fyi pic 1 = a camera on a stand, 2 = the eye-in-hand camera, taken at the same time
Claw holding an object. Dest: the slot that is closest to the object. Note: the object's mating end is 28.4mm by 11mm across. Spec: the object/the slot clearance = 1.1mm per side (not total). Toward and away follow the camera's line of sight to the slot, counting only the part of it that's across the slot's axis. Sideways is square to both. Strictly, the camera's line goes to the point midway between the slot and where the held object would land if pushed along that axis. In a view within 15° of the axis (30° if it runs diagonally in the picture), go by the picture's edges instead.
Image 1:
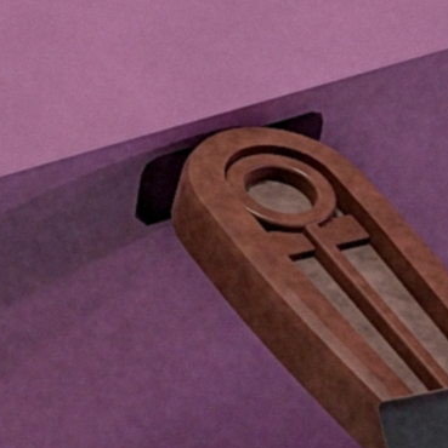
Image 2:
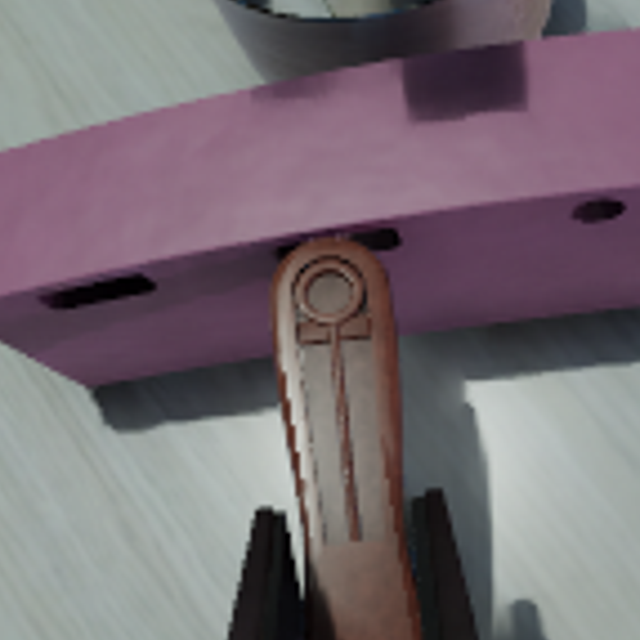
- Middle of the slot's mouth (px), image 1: [230, 168]
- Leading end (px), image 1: [222, 151]
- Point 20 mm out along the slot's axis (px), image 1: [303, 255]
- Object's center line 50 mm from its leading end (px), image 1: [416, 377]
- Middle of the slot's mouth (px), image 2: [336, 247]
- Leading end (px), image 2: [325, 243]
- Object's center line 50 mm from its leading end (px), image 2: [346, 447]
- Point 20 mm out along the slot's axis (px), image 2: [344, 325]
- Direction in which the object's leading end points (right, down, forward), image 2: [-0.09, -0.99, 0.10]
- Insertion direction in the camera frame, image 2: [-0.09, -0.99, 0.10]
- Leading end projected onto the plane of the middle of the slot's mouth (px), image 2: [325, 242]
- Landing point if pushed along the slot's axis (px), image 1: [222, 150]
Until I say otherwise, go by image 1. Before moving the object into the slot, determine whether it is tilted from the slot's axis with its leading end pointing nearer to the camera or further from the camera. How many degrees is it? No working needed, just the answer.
0 degrees
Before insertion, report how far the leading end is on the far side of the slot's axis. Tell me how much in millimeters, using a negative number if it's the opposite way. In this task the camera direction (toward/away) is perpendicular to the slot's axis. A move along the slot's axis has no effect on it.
-4
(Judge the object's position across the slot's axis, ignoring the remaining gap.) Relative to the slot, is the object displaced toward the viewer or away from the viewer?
Toward the viewer
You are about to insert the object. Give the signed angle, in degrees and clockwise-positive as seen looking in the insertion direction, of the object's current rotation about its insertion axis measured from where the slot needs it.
+7°
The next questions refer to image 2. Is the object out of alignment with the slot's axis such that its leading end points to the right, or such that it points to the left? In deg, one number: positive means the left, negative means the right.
0
